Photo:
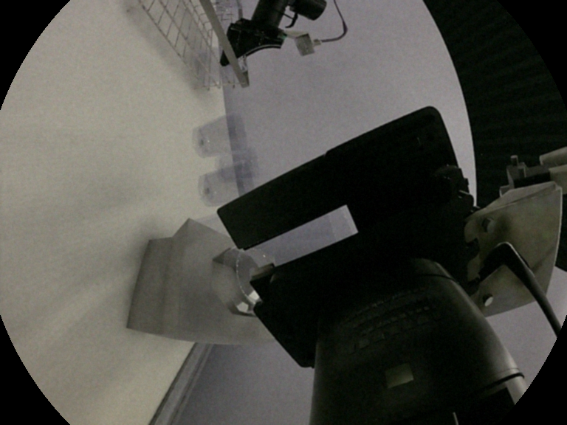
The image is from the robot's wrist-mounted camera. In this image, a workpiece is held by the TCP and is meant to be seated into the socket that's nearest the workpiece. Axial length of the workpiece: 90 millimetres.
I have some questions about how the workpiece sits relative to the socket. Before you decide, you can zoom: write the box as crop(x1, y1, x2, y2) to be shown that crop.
crop(140, 210, 290, 360)
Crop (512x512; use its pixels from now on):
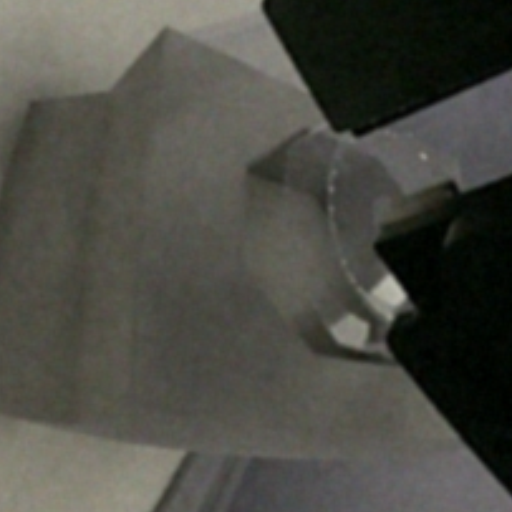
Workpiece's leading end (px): (372, 235)
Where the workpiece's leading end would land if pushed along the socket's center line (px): (317, 264)
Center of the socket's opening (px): (348, 244)

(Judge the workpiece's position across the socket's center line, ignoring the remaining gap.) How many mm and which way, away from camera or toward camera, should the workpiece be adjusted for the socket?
14.8 mm away from the camera.

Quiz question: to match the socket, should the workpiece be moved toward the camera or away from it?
Away from it
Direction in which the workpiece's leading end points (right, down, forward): [-0.84, 0.38, 0.37]

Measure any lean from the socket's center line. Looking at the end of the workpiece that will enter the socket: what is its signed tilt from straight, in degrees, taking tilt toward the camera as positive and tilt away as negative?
4°

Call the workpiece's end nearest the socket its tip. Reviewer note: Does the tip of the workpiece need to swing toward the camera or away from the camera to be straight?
The tip needs to swing 4° away from the camera.

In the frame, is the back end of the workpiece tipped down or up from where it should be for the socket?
down

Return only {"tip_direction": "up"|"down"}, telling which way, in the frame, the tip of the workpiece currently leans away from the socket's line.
{"tip_direction": "up"}
